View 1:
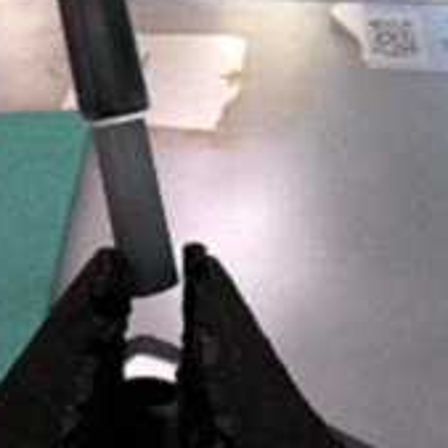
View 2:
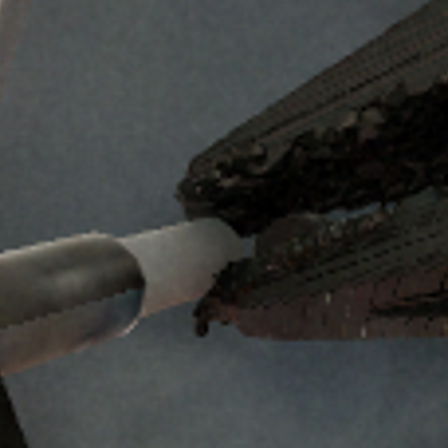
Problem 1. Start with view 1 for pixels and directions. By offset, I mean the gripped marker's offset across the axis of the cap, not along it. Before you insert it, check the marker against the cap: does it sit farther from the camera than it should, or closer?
Farther
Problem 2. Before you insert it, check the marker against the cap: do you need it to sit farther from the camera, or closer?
Closer
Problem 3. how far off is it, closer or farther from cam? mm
farther, 4 mm
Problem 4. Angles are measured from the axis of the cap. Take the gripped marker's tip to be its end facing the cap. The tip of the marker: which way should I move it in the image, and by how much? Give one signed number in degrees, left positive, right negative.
14.9°
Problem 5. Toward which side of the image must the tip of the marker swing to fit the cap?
Left
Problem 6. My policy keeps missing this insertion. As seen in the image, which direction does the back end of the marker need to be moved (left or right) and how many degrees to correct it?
Right, 14.9 degrees
